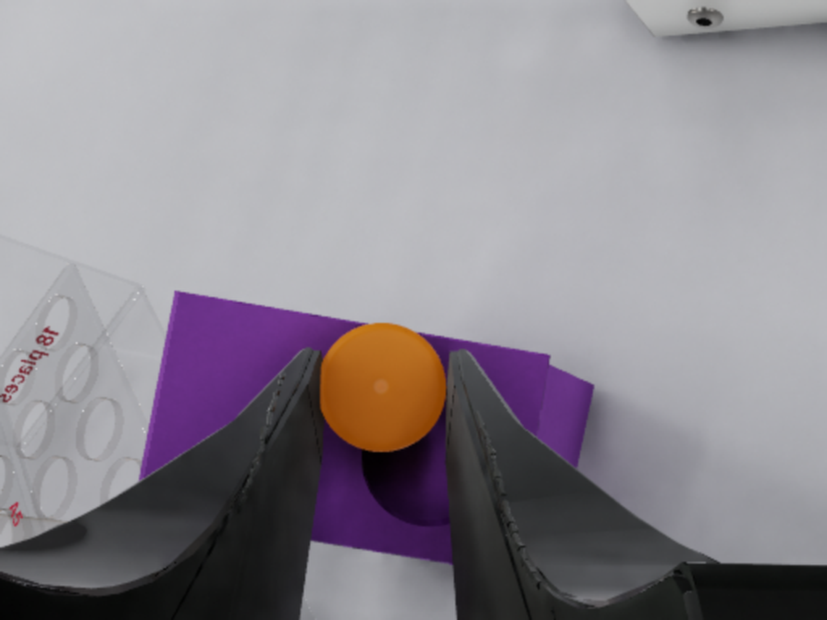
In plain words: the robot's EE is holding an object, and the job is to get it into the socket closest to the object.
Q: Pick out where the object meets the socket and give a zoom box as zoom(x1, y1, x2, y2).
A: zoom(150, 150, 620, 620)
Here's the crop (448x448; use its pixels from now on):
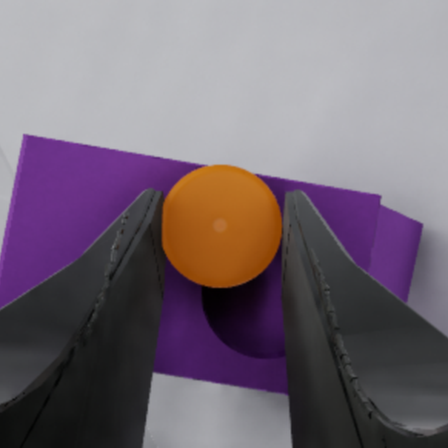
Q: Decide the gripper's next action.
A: Swing the object's back end 3 degrees right and 3 degrees down in the image, pivoting on its leading end. Shift the object 7.9 mm right and 11.8 mm down in the image. Then guide it straight in.
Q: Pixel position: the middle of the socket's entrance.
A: (266, 292)
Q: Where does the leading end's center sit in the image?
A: (223, 227)
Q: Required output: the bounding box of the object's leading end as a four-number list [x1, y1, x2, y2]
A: [164, 169, 281, 286]
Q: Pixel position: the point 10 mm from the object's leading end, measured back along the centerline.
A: (220, 225)
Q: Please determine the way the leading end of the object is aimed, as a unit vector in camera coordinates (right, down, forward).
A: [0.02, 0.12, 0.99]
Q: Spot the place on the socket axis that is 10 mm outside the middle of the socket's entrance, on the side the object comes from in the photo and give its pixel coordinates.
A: (269, 298)
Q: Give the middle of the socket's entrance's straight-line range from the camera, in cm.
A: 15.9 cm
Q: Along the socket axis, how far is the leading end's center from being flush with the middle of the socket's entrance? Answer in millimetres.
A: Hard to tell when looking along the axis: probably 0 to 11 mm. A look from the side would settle it.
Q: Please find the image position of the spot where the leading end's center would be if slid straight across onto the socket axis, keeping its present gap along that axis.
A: (267, 293)
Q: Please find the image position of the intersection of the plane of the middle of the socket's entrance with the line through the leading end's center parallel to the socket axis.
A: (223, 227)
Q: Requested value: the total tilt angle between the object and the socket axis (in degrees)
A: 4 degrees
